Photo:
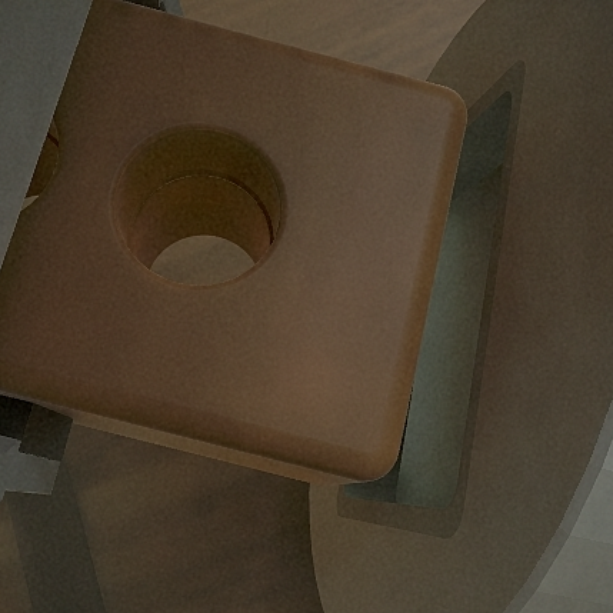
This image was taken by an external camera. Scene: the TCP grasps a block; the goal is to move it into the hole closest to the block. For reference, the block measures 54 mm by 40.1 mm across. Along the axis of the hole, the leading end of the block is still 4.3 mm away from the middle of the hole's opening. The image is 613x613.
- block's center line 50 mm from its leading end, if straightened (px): [68, 227]
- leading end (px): [401, 313]
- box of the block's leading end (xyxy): [342, 94, 476, 485]
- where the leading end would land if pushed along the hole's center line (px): [427, 320]
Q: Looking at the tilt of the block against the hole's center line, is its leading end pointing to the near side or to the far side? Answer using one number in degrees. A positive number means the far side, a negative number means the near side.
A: -9
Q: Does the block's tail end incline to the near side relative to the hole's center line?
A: no
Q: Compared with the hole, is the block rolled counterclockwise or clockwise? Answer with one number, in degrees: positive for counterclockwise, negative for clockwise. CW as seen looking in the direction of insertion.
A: 0
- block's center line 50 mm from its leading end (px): [78, 230]
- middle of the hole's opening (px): [416, 316]
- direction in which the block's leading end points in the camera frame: [0.97, 0.25, 0.02]
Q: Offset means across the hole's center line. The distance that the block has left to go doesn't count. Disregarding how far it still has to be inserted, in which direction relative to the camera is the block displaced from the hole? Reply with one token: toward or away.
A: toward
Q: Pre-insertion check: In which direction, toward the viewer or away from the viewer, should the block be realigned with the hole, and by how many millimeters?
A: Away from the viewer, 4.8 mm
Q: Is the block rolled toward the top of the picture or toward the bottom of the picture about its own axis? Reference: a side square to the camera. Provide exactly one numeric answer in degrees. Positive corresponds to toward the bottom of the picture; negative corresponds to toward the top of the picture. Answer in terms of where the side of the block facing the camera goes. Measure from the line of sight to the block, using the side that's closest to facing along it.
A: -17
